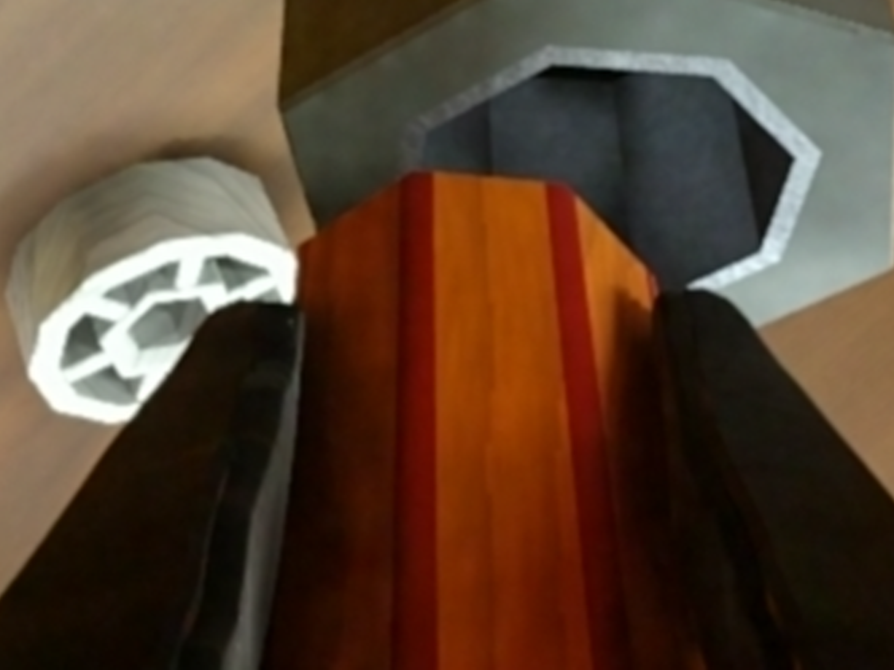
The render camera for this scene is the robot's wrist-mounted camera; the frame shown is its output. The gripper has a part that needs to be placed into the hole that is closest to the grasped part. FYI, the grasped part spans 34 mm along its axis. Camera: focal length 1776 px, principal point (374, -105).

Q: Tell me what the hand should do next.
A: Tilt the part's rear end 13° to the far side, pivoting on its leading end. Shift the part 9 mm right and 2 mm to the near side. Then slide it straight in.
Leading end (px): (466, 315)
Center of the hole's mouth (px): (599, 194)
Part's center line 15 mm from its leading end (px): (473, 510)
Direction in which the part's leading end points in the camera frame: [0.02, -0.47, 0.88]
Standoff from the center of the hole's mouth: 7 mm
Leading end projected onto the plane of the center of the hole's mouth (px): (463, 217)
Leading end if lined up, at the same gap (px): (609, 292)
